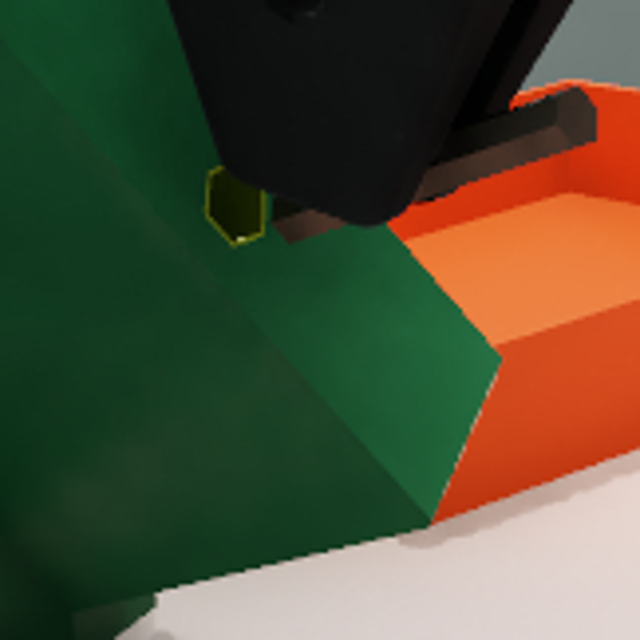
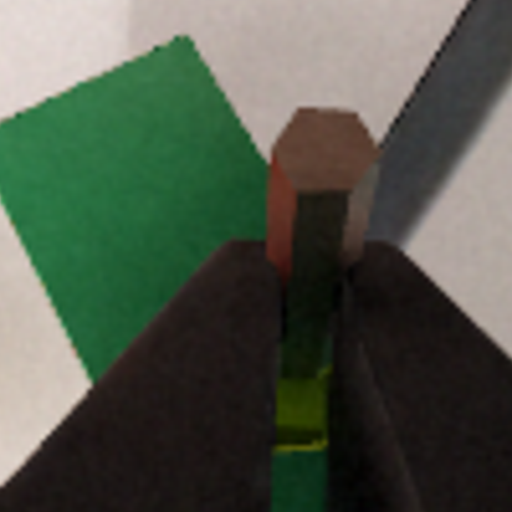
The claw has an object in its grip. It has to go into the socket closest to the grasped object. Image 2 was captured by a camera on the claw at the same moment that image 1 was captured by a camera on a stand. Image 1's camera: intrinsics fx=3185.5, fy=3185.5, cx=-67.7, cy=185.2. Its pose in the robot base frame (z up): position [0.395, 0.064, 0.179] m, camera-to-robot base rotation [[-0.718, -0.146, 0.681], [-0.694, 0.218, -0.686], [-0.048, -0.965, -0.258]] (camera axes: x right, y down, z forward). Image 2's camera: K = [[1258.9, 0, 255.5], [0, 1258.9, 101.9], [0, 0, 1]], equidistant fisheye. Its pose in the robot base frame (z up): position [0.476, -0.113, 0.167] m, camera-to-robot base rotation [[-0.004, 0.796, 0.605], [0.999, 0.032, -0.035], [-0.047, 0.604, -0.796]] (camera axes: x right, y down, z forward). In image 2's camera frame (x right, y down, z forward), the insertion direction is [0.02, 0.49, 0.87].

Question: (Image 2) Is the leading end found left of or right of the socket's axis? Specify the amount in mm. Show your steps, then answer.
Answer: Leading end at [300, 349], socket at [295, 404]
Gap along the axis ≈ 4.7 mm
Pushed straight in, it lands at [299, 371]
Its miss has a component of 2.8 px right
Scale that way ≈ 15.69 px/mm
Offset = 2.8 / 15.69 = 0.2 mm
Answer: right, 0.2 mm
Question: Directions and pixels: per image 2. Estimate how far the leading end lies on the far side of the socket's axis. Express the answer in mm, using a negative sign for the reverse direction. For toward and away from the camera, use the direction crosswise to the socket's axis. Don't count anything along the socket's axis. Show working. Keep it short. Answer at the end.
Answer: Image 2: leading end at [300, 349], socket at [295, 404]
Image 1: leading end at [291, 216], socket at [236, 203]
Let g be the gap along the axis, d the offset away from image 2's camera, and s the offset to the right in image 2
s ≈ 0.2 mm
In image 2 it looks 3.4 mm out along the axis: 0.26 g + 0.96 d = 3.4
In image 1 it looks 3.4 mm out along the axis: 0.75 g - 0.66 s = 3.4
Solving: g = 4.7 mm, d = 2.3 mm
Answer: 2.3
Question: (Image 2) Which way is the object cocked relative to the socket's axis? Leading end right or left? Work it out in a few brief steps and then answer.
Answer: Leading end at [300, 349]
20 mm back along its center line: [319, 215]
If it were straight, that would be at [304, 216]
The difference has a component of 14.3 px right
At about 21.72 px/mm, that's 14.3 / 21.72 = 0.7 mm
Its back end leans asin(0.7 / 20) = 2° that way, so its leading end points left
Answer: left
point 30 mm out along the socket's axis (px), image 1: [555, 90]
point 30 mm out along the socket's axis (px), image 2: [300, 213]
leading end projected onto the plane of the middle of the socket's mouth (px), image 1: [245, 232]
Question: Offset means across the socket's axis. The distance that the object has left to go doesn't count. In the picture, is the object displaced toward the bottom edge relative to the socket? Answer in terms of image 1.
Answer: Yes
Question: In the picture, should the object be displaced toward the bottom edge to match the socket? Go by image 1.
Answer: No
